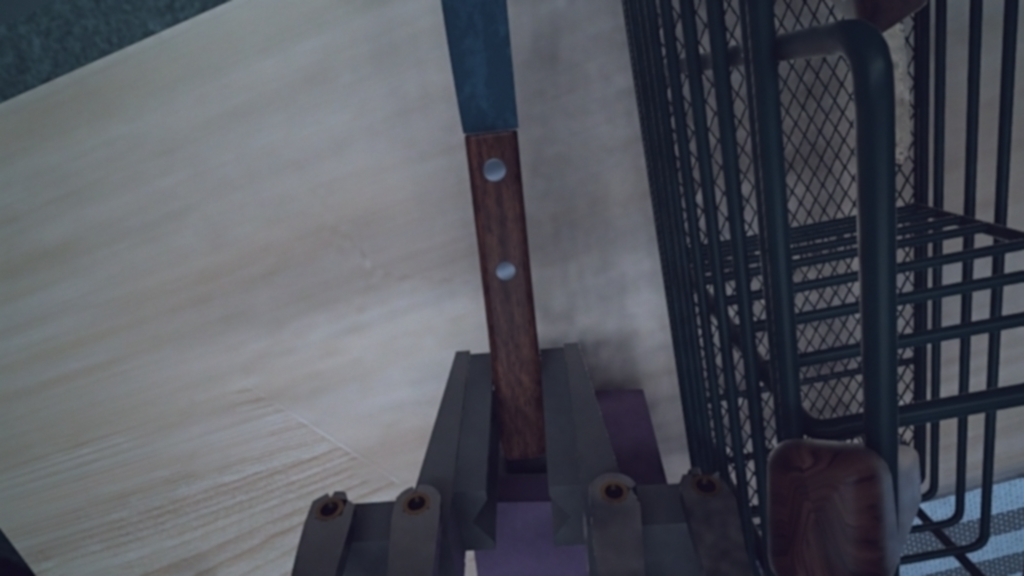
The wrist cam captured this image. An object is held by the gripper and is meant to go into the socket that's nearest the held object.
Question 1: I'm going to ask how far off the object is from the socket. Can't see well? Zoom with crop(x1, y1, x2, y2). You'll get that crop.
crop(390, 320, 620, 550)
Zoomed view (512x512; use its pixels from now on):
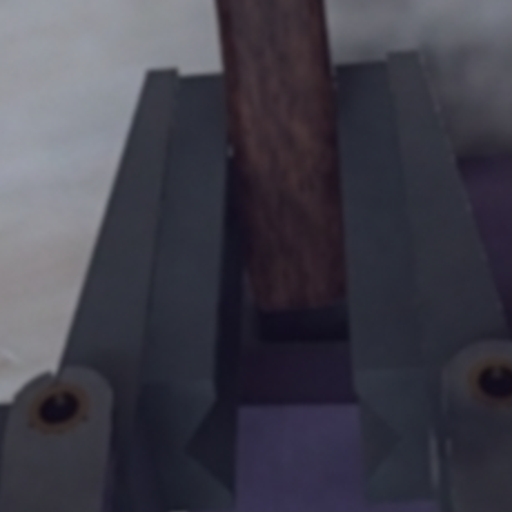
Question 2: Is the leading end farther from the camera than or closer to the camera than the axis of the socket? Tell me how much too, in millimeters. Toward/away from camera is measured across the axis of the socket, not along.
Closer, 4.3 mm
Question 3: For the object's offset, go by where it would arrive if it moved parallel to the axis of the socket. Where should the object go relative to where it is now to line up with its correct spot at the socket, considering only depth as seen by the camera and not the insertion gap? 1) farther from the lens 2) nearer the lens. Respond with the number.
1
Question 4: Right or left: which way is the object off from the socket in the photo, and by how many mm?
Left, 1.2 mm
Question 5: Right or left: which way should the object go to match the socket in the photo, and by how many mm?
Right, 1.2 mm
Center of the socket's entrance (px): (312, 312)
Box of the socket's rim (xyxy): [246, 282, 374, 343]
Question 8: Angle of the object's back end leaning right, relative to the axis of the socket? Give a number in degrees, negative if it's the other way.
-1
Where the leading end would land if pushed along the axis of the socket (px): (305, 330)
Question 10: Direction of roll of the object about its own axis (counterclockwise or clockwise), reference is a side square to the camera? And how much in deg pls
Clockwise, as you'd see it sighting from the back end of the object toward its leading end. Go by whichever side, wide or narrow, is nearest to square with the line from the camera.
Clockwise, 1 degree
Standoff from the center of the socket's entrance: 6.0 mm
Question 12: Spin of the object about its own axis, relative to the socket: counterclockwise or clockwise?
Counterclockwise
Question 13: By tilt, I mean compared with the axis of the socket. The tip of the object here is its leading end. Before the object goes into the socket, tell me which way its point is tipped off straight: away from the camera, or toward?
Away
